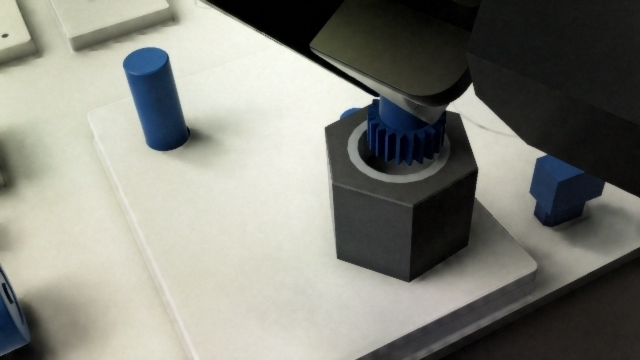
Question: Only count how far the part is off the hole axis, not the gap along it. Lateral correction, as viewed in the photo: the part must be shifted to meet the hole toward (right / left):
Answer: Left

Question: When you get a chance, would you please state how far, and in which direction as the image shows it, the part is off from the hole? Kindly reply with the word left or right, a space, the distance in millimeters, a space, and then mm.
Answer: right 1.9 mm

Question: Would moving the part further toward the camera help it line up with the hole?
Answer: Yes
